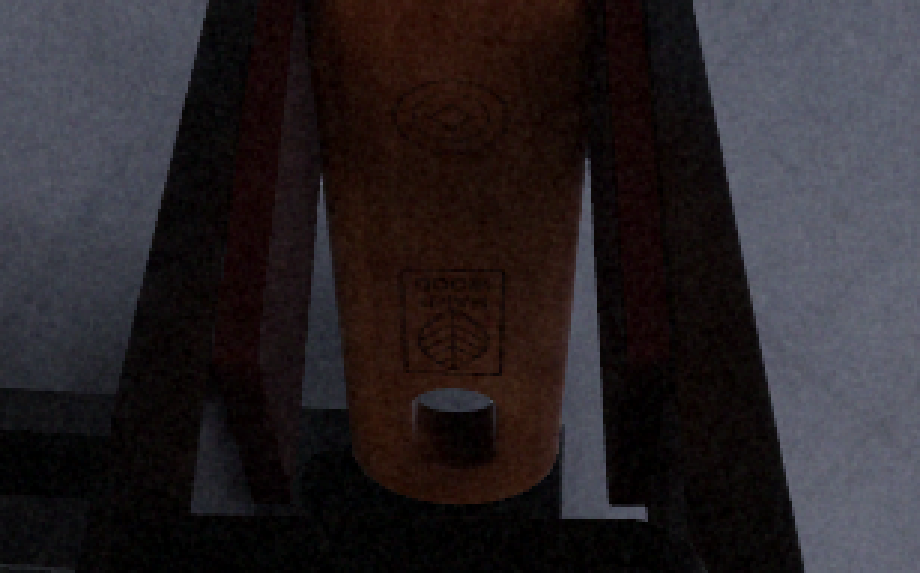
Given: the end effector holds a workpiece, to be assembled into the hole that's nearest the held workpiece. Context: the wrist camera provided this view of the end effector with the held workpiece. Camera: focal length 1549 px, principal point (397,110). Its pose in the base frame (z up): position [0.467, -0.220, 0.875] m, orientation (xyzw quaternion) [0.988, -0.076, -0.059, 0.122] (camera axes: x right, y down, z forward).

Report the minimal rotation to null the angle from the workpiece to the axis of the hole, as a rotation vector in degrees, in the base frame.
[-4, 0, 0]
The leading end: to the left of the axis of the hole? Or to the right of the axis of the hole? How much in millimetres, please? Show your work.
Leading end at (455,482), hole at (402,488)
Gap along the axis ≈ 1.6 mm
Pushed straight in, it lands at (455,488)
Its miss has a component of 53.5 px to the right
Scale that way ≈ 7.73 px/mm
Offset = 53.5 / 7.73 = 6.9 mm
So: 6.9 mm right
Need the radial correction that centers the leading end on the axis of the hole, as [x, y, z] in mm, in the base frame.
[-6.8, 1.1, 0.4]
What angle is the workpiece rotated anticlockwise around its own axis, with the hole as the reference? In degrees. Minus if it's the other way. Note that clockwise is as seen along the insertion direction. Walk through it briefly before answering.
Across its leading end, its midline runs from (409,480) to (501,483)
Matched to the hole, that would run from (409,478) to (501,485)
So it's rolled about 3° anticlockwise
So: 3
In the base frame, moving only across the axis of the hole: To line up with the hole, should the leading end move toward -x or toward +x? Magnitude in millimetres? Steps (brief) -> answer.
Move to the right ≈ -6.9 mm, along [0.99, -0.13, -0.10]
Move further from the camera ≈ 0.3 mm, along [-0.01, 0.53, -0.85]
x: -6.9 × 0.99 + 0.3 × -0.01 = -6.8 mm
So: 6.8 mm -x
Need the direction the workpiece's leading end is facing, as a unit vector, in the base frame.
[-0.16, -0.80, -0.58]
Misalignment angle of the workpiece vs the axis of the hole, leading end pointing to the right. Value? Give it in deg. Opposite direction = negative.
0
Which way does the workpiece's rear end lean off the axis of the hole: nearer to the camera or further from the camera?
nearer
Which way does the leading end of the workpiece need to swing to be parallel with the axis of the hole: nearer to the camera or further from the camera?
nearer
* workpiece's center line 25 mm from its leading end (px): (454,382)
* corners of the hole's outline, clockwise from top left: (306,449), (505,462), (501,528), (296,514)
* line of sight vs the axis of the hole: 30°
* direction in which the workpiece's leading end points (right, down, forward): [0.03, 0.65, 0.76]
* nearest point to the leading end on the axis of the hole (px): (401,481)
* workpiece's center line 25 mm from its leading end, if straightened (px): (454,371)
